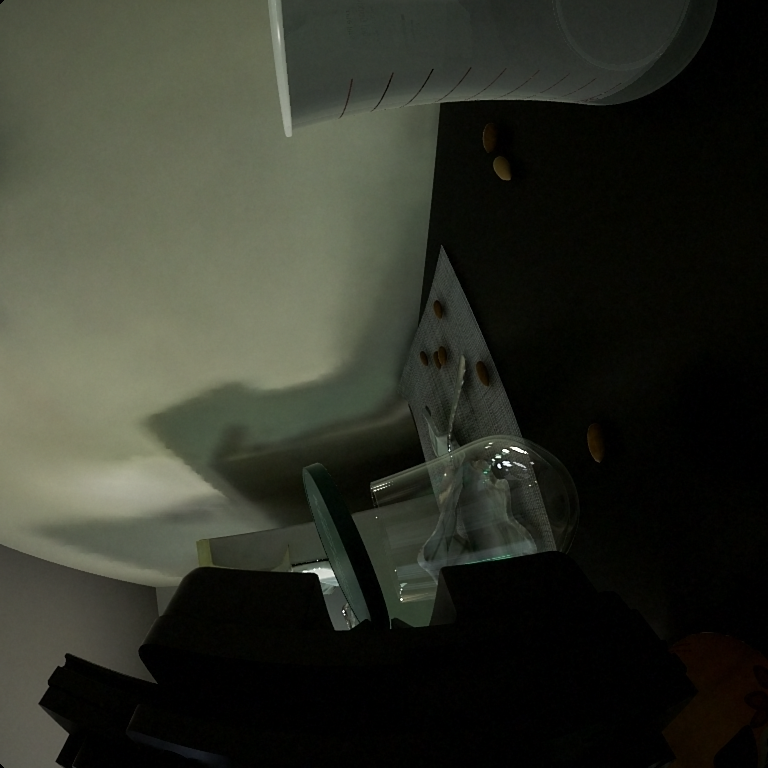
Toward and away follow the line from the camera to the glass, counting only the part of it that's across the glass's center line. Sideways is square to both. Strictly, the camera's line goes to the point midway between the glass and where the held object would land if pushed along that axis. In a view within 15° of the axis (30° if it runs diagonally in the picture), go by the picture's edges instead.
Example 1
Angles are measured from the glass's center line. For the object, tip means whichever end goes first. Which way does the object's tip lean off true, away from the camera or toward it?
Away
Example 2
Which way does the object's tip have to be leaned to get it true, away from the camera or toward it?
Toward
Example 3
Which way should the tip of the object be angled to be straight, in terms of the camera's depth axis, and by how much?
Toward the camera, 11°
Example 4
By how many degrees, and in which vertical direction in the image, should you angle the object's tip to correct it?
9° down
